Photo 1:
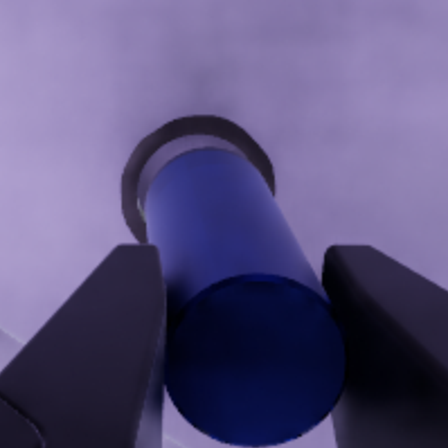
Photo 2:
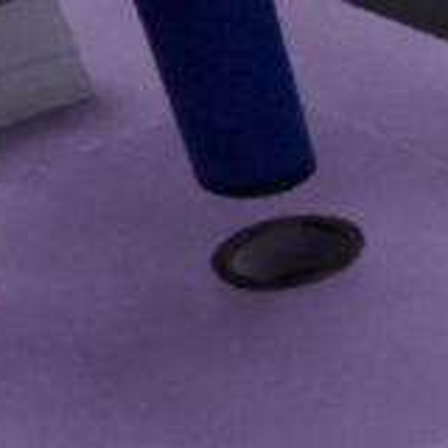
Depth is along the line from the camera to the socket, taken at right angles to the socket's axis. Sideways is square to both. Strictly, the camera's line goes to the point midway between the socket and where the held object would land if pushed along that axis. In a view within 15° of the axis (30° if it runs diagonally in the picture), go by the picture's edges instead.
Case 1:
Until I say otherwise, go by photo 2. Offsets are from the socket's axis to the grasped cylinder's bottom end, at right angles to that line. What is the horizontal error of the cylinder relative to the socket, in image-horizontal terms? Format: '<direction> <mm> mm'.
left 0.8 mm
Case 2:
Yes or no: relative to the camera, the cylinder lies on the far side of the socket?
No
